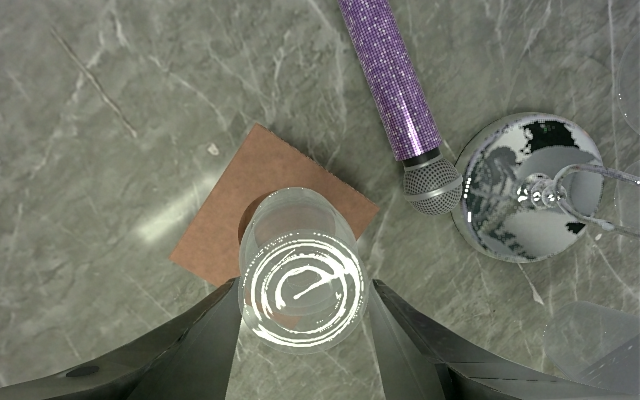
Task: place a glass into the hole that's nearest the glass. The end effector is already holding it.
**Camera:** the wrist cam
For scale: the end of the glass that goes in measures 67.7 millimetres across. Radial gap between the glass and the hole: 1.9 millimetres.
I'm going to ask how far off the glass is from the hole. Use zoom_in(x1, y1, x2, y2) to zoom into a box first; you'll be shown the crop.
zoom_in(230, 130, 480, 380)
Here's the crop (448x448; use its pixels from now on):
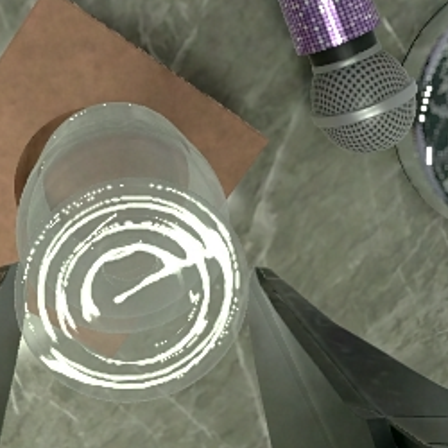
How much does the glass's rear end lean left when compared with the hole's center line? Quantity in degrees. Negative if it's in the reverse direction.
-2
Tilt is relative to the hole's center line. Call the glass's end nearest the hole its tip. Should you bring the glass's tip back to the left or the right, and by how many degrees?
The right, 2°
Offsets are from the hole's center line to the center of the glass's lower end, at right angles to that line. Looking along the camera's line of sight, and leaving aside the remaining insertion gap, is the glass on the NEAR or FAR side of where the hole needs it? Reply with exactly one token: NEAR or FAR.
NEAR
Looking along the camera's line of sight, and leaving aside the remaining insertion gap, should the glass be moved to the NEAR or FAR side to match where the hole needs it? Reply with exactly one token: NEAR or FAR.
FAR
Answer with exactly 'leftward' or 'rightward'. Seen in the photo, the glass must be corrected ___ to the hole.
leftward
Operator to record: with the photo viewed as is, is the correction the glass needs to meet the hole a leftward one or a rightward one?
Leftward
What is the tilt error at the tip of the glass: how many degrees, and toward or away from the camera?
2° away from the camera
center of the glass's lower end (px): (117, 179)
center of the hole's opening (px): (98, 188)
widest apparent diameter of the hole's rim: 166 px
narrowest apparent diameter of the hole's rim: 158 px
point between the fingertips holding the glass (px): (134, 254)
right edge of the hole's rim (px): (179, 192)
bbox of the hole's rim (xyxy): [14, 107, 179, 265]
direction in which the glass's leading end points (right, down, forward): [-0.11, -0.14, 0.98]
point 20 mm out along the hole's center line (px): (96, 202)
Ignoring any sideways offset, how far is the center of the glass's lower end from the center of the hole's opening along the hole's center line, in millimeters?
Unclear from this far: probably 0 to 15 mm. A closer look would settle it.
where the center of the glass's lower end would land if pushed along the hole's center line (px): (117, 178)
